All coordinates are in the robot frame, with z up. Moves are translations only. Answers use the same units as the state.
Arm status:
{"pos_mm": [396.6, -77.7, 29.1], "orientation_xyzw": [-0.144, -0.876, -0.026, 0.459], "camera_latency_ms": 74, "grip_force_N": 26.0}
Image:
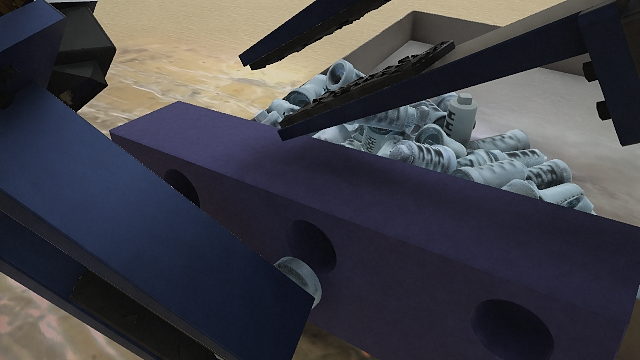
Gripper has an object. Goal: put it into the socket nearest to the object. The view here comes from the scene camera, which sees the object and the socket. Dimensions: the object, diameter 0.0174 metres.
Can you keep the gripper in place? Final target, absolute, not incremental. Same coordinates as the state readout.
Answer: [396.6, -77.7, 29.1]
